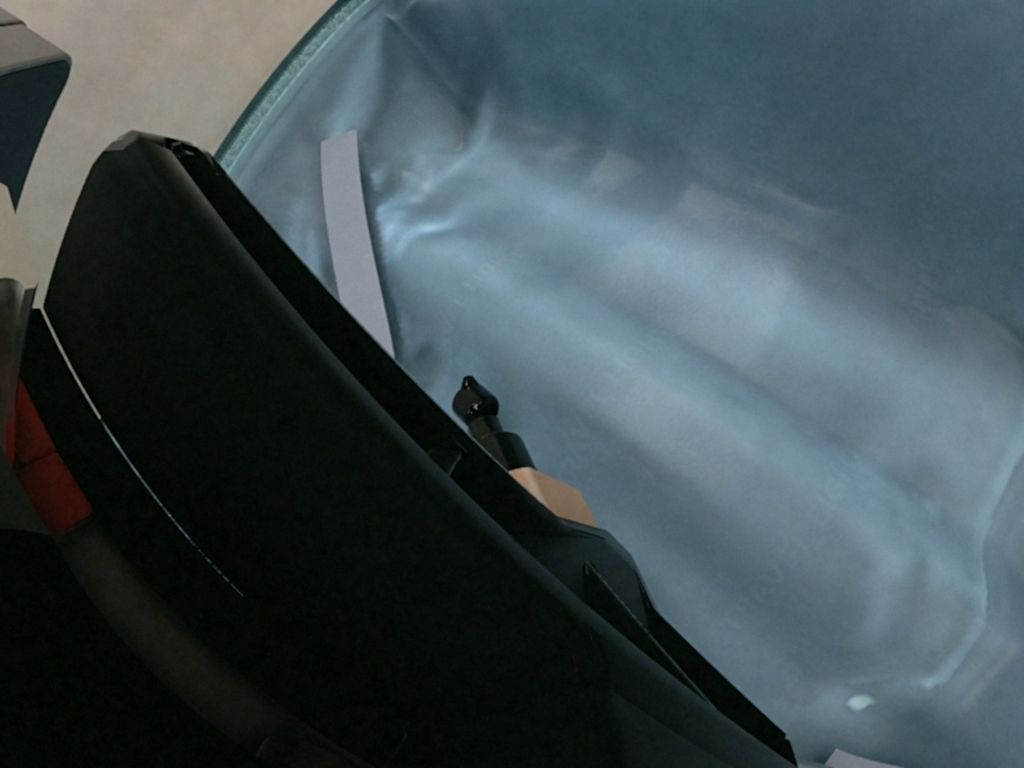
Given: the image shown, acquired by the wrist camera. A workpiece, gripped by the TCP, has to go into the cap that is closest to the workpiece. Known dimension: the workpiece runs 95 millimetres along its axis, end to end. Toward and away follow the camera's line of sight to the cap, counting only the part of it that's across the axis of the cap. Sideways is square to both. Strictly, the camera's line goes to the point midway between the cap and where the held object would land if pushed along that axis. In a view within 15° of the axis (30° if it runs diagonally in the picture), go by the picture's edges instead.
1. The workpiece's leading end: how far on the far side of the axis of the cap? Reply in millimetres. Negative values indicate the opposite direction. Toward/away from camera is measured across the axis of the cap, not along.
-10.8
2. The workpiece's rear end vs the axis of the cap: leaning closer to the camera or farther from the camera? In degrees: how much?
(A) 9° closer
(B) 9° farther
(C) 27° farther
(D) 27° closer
A
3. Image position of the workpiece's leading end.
(484, 427)
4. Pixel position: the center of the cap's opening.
(486, 416)
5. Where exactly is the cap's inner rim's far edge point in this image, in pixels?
(492, 422)
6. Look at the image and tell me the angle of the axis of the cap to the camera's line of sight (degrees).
56
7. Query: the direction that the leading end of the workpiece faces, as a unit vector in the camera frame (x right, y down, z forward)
[-0.33, -0.65, 0.68]
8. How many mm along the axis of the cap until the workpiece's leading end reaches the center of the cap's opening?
9.6 mm
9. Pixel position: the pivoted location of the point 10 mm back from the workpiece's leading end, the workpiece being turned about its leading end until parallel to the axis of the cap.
(503, 445)
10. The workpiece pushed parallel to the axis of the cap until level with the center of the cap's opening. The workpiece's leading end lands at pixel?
(466, 410)
